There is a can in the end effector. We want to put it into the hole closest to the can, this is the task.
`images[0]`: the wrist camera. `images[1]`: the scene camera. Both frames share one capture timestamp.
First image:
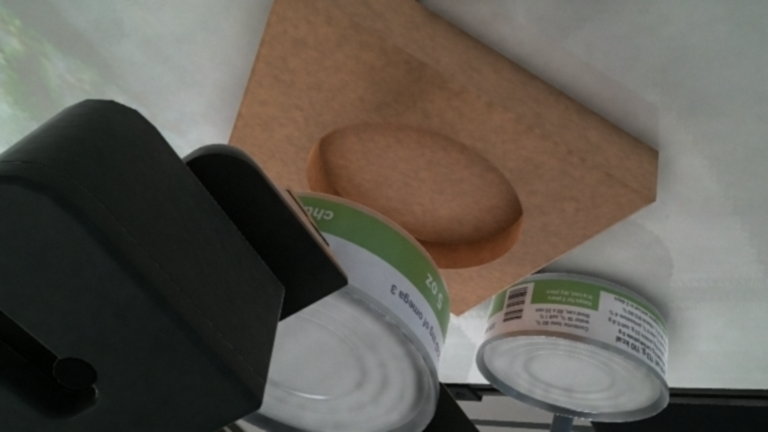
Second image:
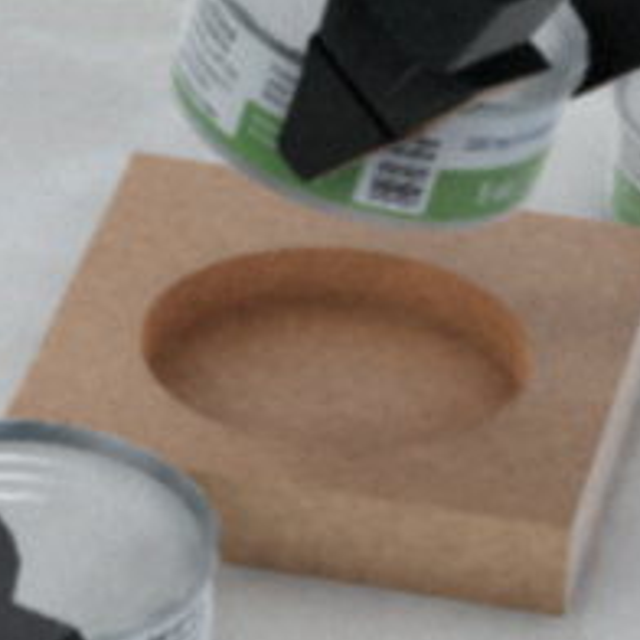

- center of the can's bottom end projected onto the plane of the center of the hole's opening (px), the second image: x=339, y=308

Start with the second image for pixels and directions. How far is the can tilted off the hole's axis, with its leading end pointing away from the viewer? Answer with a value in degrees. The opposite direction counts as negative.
0

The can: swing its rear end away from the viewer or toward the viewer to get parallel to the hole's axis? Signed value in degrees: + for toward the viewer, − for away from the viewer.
0
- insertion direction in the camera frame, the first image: [0.31, -0.77, 0.56]
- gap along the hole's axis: 4.4 cm
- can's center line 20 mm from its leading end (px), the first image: x=309, y=330

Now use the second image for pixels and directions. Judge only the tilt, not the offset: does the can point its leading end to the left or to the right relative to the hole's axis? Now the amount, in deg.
left, 14°

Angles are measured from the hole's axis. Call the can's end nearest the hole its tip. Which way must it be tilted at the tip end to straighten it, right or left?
right
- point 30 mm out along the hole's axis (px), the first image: x=386, y=269
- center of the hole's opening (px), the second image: x=336, y=345
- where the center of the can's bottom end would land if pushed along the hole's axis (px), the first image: x=371, y=188
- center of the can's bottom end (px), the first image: x=329, y=284
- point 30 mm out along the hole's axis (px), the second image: x=343, y=225

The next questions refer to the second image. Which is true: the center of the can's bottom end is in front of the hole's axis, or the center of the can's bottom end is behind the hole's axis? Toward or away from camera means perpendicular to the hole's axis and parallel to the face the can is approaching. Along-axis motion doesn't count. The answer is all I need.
behind

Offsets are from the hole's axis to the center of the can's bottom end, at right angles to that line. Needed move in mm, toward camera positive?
16 mm
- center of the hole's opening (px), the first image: x=410, y=204
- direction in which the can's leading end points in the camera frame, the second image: [-0.30, 0.81, 0.50]
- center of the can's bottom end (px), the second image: x=350, y=132
